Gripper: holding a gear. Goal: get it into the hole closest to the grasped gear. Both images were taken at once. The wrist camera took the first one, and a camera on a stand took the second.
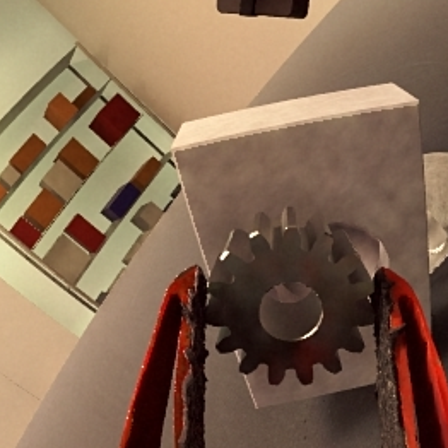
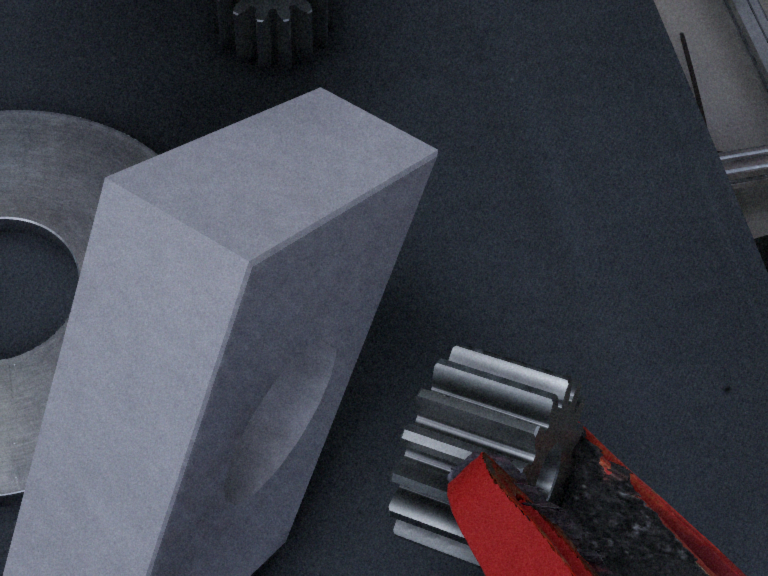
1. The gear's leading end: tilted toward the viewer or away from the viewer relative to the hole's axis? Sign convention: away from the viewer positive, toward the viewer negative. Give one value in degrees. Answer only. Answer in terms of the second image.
9
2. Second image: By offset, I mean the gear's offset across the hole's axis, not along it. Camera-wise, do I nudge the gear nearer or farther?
farther
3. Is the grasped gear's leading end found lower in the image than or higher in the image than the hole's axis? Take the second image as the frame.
Higher
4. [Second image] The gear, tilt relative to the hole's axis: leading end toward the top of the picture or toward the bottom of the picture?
Down
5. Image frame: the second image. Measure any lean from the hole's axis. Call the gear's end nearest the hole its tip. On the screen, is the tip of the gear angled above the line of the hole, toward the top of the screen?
No
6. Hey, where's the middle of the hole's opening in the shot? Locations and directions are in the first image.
[332, 275]
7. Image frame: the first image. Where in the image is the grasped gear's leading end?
[288, 278]
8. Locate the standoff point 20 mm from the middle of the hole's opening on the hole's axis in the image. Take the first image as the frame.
[341, 305]
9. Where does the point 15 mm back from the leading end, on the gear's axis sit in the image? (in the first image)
[289, 297]
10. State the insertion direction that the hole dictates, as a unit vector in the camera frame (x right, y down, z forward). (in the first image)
[-0.17, -0.48, 0.86]
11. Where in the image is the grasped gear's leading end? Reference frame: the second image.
[434, 441]
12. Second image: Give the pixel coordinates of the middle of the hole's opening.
[282, 420]
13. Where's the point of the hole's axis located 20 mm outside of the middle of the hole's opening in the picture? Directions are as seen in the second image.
[353, 464]
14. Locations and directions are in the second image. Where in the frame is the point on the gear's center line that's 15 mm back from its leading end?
[501, 464]
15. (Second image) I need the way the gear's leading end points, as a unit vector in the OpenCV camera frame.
[-0.89, -0.27, 0.38]
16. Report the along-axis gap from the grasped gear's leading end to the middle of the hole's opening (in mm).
38.2
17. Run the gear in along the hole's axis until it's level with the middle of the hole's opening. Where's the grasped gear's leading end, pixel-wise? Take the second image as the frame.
[282, 350]
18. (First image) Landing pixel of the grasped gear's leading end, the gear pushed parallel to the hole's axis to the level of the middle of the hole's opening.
[279, 220]
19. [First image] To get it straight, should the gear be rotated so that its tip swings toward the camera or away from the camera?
Toward the camera
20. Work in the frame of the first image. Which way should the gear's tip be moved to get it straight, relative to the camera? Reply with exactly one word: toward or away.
toward
